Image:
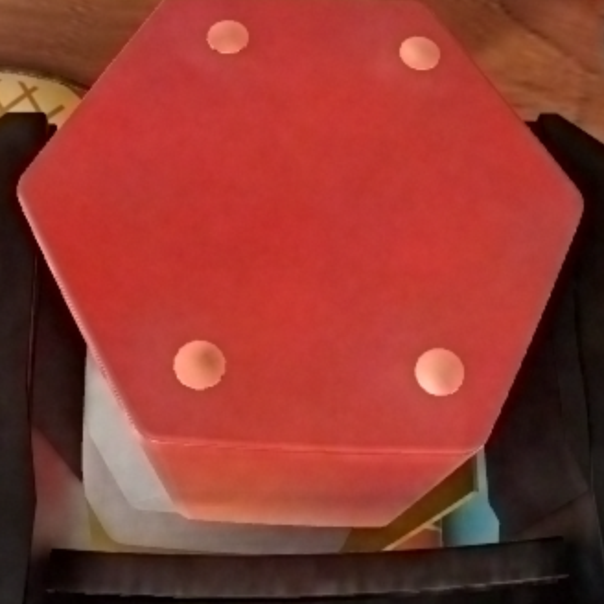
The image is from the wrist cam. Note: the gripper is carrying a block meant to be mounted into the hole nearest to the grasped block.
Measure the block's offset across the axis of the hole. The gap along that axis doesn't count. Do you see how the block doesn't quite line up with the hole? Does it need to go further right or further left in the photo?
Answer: It needs to go further left.
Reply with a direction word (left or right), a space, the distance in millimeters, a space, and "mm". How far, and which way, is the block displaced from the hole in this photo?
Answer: right 9.0 mm
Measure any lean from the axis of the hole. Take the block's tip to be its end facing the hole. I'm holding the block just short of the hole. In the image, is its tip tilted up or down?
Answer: Down
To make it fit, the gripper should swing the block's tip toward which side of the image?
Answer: Right
